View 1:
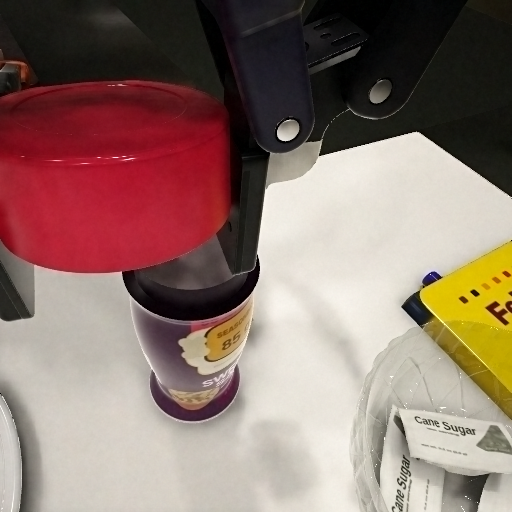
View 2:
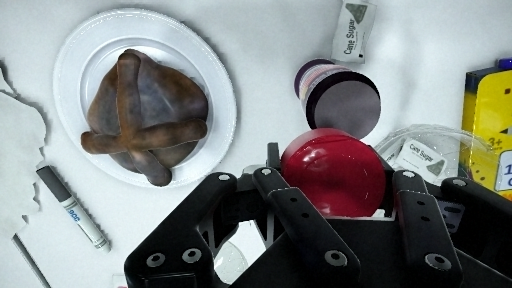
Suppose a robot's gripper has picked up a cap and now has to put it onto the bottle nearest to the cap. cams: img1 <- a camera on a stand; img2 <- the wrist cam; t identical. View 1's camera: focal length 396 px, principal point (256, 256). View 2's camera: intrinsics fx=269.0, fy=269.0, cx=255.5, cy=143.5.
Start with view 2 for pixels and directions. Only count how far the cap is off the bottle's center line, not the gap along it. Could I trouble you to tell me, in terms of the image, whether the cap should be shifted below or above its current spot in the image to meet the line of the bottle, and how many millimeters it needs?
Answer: Above, 22.2 mm

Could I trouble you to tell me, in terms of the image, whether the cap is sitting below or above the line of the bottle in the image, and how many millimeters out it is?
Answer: Below, 22.2 mm

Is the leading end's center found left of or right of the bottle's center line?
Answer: Left

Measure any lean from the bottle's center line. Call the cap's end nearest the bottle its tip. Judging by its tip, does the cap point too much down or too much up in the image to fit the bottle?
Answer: down

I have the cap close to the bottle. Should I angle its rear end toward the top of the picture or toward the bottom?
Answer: Bottom
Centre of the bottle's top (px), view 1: (192, 241)
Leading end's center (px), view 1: (122, 205)
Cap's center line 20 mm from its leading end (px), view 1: (105, 117)
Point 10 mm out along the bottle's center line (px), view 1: (191, 220)
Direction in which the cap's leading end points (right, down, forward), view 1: [-0.04, 0.80, 0.60]
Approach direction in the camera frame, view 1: [-0.10, 0.67, 0.73]
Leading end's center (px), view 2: (323, 172)
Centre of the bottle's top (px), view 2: (347, 113)
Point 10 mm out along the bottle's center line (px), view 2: (351, 118)
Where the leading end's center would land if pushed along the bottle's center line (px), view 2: (312, 144)
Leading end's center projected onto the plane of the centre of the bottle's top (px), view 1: (141, 304)

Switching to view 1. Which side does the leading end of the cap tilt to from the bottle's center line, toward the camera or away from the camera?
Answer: Toward

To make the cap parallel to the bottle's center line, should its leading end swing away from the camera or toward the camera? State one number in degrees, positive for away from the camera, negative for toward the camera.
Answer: 11

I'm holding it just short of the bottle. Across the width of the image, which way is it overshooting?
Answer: To the left.
